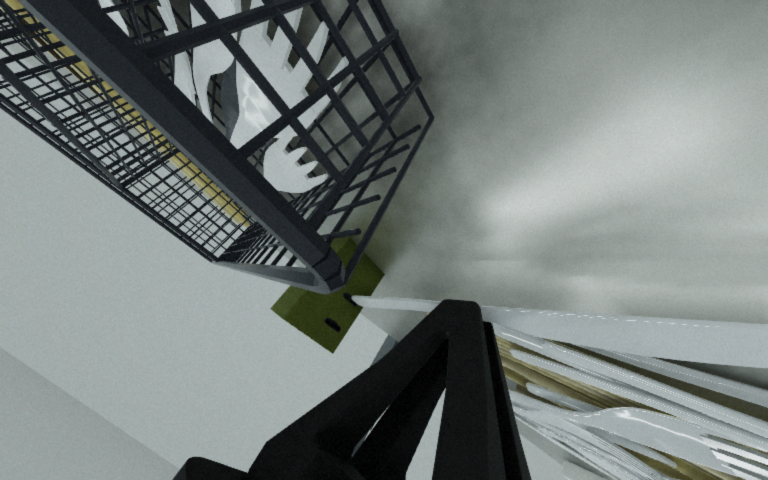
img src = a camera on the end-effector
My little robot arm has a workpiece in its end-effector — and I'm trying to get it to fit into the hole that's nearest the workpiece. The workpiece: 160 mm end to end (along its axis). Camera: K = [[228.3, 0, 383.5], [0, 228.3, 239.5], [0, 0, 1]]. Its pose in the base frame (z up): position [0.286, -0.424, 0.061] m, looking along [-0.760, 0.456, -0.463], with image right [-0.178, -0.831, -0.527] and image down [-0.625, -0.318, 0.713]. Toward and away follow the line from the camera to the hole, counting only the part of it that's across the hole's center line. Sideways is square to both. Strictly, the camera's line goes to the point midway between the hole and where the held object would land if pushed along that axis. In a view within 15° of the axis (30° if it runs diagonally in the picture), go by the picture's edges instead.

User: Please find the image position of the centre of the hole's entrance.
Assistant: (350, 299)
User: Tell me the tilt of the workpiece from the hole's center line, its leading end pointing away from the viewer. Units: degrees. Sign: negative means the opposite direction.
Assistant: -2.7
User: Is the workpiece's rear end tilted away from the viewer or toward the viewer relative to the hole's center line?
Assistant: away
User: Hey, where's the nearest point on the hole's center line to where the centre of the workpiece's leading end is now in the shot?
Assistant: (355, 300)
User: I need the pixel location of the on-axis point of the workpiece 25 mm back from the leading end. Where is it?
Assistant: (381, 304)
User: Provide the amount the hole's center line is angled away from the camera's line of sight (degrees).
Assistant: 32.1
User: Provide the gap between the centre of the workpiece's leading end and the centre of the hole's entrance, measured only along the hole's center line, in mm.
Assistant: 6.0
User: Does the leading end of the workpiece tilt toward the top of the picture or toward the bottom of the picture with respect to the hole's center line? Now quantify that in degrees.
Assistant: 5.7 deg down
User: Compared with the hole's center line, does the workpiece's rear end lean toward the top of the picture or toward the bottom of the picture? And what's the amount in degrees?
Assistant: 5.7 deg up
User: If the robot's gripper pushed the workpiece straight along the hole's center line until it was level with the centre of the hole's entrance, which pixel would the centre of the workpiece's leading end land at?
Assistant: (350, 299)
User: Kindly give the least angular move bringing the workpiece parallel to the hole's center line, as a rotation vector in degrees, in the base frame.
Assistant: [-5, -3, 0]
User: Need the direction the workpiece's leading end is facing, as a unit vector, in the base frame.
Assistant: [-0.50, 0.86, 0.11]
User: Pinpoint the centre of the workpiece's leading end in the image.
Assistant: (355, 300)
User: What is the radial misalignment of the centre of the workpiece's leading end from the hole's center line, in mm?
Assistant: 0.4
